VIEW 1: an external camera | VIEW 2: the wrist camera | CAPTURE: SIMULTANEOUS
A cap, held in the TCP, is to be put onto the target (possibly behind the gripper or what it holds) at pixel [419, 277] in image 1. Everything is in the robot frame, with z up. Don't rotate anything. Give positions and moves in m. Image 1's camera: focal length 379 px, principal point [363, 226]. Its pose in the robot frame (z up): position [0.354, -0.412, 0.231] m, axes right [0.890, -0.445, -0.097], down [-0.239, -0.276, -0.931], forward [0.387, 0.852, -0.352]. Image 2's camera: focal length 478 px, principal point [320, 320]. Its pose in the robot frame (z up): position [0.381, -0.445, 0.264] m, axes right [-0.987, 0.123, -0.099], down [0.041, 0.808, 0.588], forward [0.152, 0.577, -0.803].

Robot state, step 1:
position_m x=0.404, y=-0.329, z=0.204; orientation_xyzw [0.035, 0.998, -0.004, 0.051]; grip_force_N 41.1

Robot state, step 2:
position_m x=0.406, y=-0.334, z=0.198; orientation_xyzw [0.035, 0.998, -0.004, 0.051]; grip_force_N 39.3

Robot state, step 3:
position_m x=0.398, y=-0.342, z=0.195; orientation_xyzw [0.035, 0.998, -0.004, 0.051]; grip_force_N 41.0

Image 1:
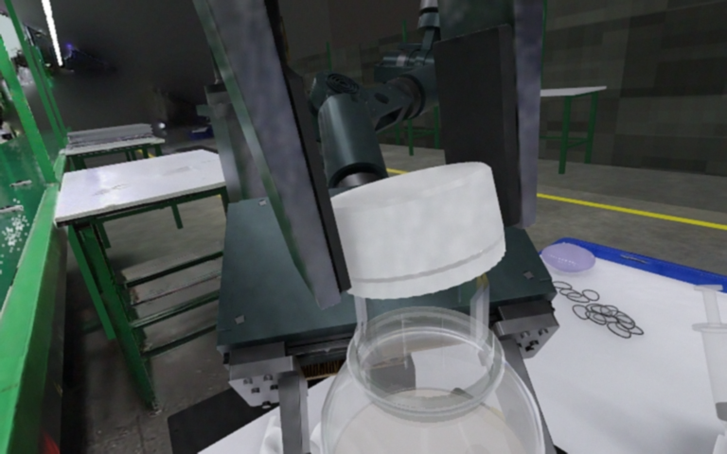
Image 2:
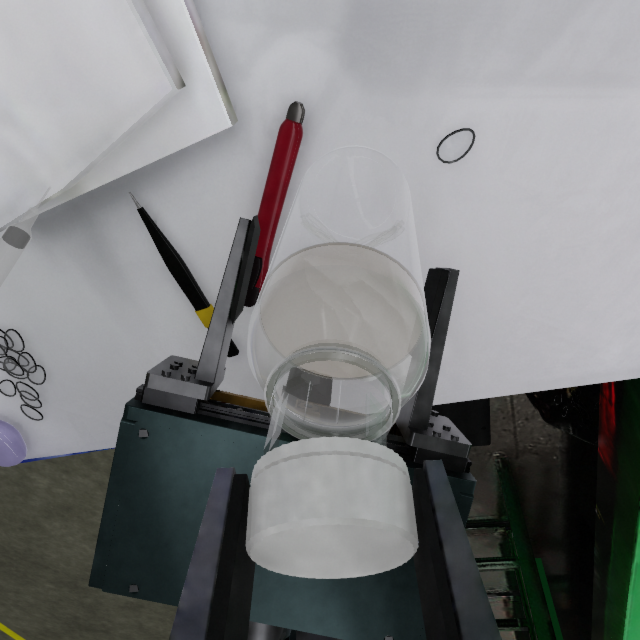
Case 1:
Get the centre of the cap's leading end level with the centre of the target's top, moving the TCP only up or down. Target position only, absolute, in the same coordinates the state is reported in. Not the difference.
x=0.398, y=-0.342, z=0.188
